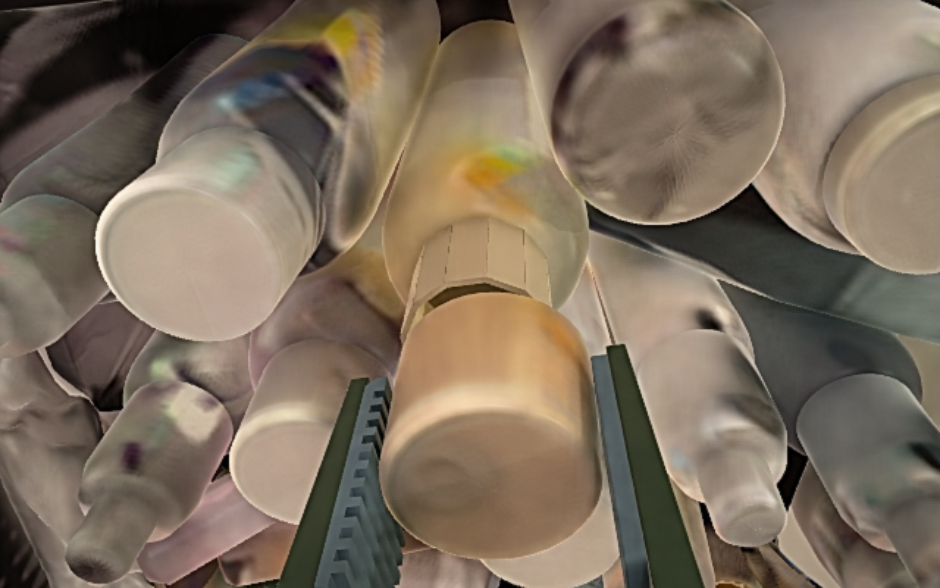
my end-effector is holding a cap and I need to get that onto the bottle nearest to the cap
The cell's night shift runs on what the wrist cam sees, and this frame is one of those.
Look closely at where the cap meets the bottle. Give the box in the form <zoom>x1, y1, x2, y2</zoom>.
<zoom>250, 188, 650, 588</zoom>
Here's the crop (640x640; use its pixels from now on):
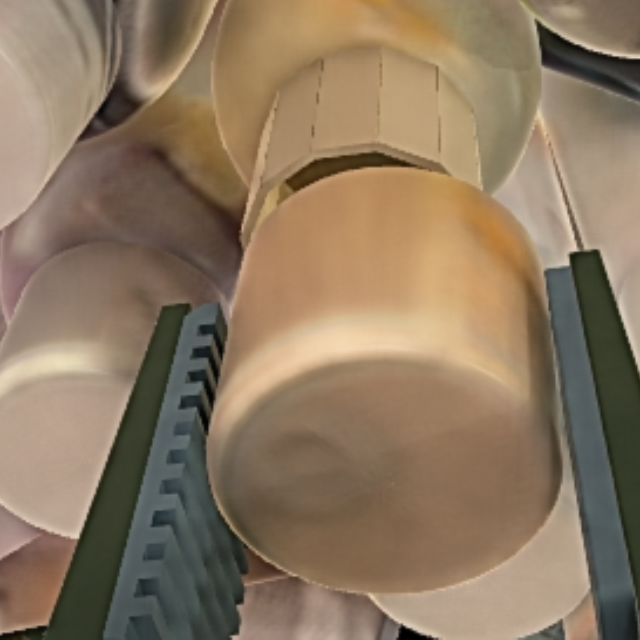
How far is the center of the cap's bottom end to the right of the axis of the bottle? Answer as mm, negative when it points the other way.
3.9
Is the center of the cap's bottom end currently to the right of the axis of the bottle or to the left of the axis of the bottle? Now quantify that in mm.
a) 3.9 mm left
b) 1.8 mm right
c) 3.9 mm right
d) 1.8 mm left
c
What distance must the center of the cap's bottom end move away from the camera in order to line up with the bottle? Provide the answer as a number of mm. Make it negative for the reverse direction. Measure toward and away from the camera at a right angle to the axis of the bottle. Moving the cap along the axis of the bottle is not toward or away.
-0.1
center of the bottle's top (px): [364, 250]
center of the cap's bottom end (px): [391, 294]
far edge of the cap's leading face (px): [386, 408]
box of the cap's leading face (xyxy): [240, 164, 545, 408]
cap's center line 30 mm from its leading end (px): [388, 466]
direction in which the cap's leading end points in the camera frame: [0.04, -0.53, 0.85]
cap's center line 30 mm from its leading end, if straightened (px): [387, 465]
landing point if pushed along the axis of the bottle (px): [392, 252]
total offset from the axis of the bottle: 3.9 mm
